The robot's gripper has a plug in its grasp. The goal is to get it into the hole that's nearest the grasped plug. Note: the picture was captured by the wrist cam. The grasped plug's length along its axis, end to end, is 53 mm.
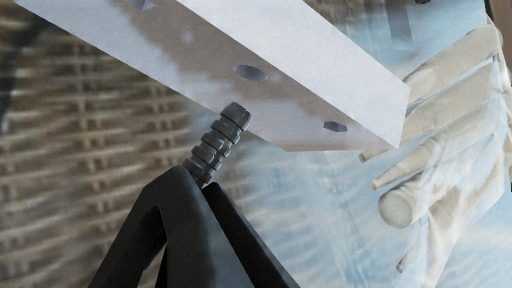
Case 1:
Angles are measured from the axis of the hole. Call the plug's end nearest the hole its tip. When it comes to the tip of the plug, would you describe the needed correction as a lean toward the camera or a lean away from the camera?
Away
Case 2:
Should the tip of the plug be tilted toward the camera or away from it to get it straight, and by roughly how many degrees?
Away from the camera, 7.8°
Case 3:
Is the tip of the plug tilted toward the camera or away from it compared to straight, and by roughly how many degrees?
Toward the camera, 7.8°
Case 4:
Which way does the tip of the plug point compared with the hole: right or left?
Right
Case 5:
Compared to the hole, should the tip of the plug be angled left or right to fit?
Left.
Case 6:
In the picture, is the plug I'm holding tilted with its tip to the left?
No
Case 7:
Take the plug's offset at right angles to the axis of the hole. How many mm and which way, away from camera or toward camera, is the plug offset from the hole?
3 mm away from the camera.
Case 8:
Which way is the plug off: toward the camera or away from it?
Away from the camera, 3 mm.
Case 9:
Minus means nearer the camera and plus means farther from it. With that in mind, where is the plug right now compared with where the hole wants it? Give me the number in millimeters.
+3 mm
